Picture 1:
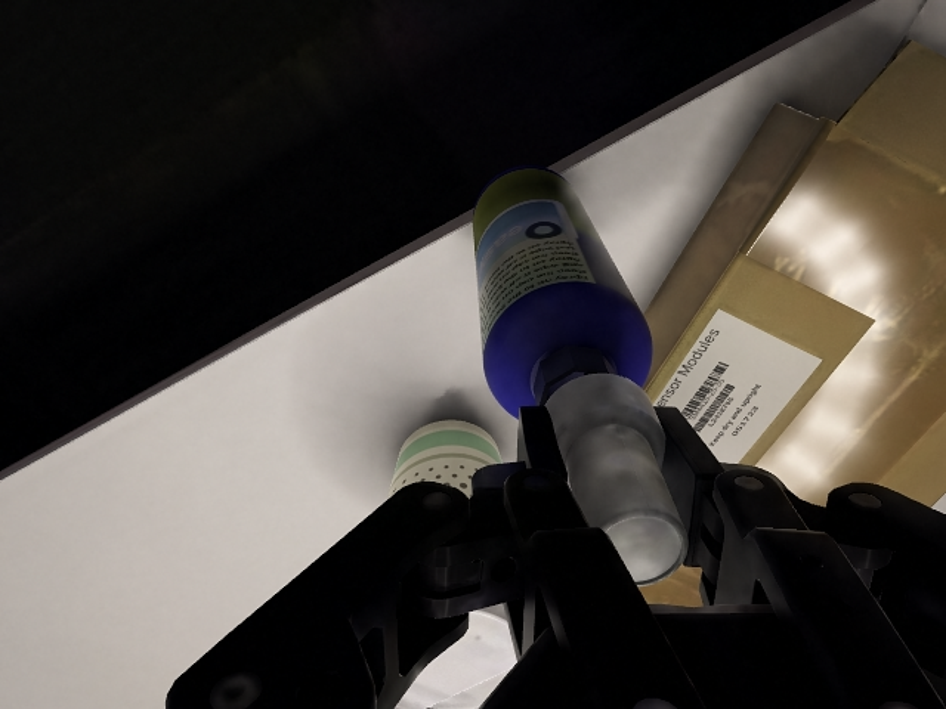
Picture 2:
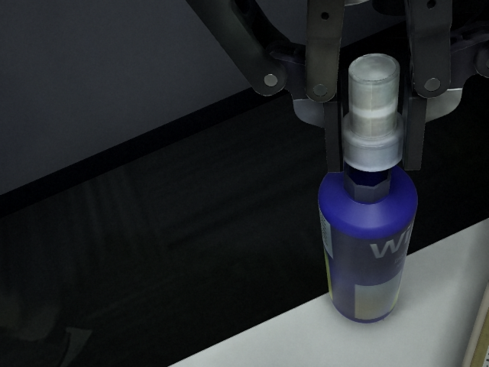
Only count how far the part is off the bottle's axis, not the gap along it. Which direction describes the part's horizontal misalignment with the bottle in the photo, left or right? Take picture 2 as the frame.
Right

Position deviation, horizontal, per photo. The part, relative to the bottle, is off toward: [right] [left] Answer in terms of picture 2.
Right

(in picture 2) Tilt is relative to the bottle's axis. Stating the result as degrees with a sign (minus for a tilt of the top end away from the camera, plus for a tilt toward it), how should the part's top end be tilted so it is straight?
+4°

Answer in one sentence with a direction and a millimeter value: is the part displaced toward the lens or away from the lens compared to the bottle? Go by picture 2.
It is displaced 2.7 mm away from the lens.

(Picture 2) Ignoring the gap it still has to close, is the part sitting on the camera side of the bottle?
No

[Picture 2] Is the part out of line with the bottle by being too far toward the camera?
No
